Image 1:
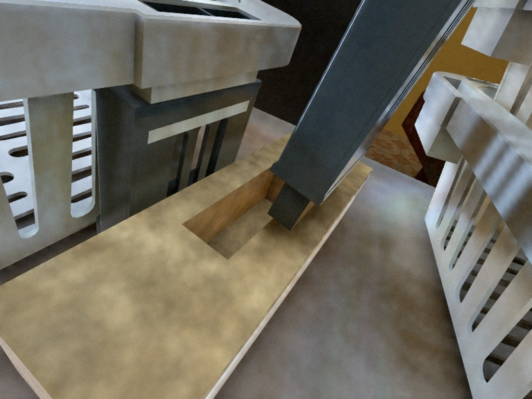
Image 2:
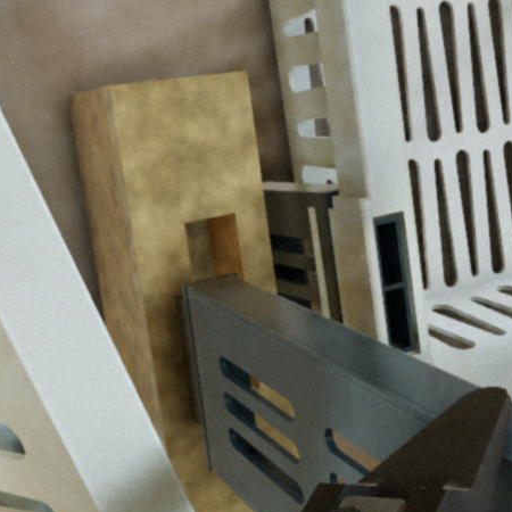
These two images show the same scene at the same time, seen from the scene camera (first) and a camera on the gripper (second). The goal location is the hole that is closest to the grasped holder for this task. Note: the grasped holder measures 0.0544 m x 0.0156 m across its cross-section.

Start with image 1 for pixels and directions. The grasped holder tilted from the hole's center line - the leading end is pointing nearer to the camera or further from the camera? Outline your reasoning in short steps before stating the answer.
Leading end at [302, 199]
50 mm back along its center line: [390, 62]
If it were straight, that would be at [374, 56]
The difference has a component of 1.6 px further from the camera
At about 0.66 px/mm, that's 1.6 / 0.66 = 2.4 mm
Its back end leans asin(2.4 / 50) = 3° that way, so its leading end points nearer to the camera
=> nearer
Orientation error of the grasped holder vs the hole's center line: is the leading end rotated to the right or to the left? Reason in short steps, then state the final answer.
Leading end at [302, 199]
50 mm back along its center line: [390, 62]
If it were straight, that would be at [374, 56]
The difference has a component of 18.9 px to the right
At about 3.89 px/mm, that's 18.9 / 3.89 = 4.9 mm
Its back end leans asin(4.9 / 50) = 6° that way, so its leading end points to the left
=> left
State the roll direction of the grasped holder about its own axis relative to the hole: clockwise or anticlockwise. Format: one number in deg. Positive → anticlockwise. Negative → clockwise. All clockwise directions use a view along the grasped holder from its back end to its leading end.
+1
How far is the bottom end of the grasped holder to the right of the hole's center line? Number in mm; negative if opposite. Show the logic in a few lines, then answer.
Leading end at [302, 199], hole at [258, 199]
Gap along the axis ≈ 2.0 mm
Pushed straight in, it lands at [300, 203]
Its miss has a component of 39.6 px to the right
Scale that way ≈ 2.79 px/mm
Offset = 39.6 / 2.79 = 14.2 mm
=> +14.2
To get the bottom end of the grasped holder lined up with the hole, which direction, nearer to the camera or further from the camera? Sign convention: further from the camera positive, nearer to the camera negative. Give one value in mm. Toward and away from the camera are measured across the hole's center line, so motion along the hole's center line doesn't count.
-7.8
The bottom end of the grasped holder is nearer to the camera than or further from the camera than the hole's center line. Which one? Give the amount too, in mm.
further, 7.8 mm
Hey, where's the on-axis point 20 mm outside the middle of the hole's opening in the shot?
[276, 151]
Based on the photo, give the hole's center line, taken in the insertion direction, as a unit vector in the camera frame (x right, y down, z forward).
[-0.29, 0.73, 0.62]
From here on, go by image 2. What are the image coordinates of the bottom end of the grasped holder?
[197, 354]
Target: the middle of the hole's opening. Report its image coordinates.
[223, 308]
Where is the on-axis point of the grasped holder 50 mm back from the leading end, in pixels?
[269, 405]
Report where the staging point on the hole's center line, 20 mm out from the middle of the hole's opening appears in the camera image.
[254, 316]
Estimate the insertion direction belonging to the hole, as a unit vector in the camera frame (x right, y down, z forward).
[-0.51, -0.05, 0.86]
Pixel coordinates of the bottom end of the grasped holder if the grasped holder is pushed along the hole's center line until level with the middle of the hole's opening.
[194, 353]
